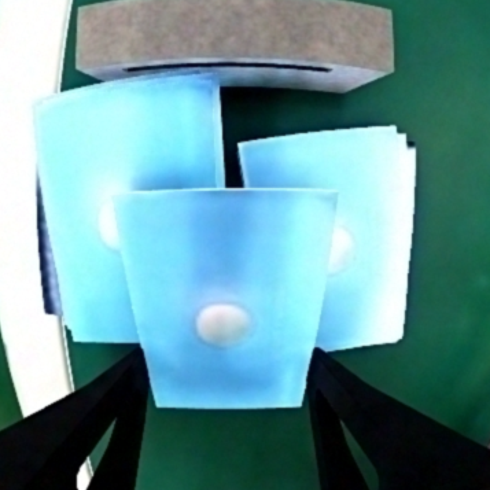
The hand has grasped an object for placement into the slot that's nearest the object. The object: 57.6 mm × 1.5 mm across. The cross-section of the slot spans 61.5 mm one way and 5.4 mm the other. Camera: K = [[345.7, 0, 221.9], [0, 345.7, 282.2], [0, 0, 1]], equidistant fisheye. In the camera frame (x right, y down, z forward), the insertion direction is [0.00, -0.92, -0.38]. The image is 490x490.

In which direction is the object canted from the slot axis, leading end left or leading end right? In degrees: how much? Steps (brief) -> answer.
Leading end at (224, 188)
50 mm back along its center line: (227, 341)
If it were straight, that would be at (223, 360)
The difference has a component of 3.5 px right
At about 3.22 px/mm, that's 3.5 / 3.22 = 1.1 mm
Its rear end leans asin(1.1 / 50) = 1° that way, so its leading end points left
Answer: 1° left

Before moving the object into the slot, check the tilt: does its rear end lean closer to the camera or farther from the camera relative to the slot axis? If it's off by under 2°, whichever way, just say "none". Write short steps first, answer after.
If it were straight, the object would be seen about 97° from end-on
It's seen about 108° from end-on
Its rear end leans 108 - 97 = 11° farther from the camera, so its leading end points closer to the camera
Answer: farther

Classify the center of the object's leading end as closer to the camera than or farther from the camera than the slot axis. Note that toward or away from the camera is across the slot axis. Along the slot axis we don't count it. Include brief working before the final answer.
Leading end at (224, 188), slot at (227, 64)
Gap along the axis ≈ 35.5 mm
Pushed straight in, it lands at (224, 47)
Its miss has a component of 16.6 px closer to the camera
Scale that way ≈ 0.92 px/mm
Offset = 16.6 / 0.92 = 18.0 mm
Answer: closer

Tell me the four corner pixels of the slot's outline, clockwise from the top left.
(120, 68), (333, 68), (329, 72), (126, 72)

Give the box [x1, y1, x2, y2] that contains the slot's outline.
[120, 68, 333, 72]

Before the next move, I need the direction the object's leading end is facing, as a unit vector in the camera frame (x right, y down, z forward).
[-0.02, -0.84, -0.55]

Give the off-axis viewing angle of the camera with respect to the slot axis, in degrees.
76
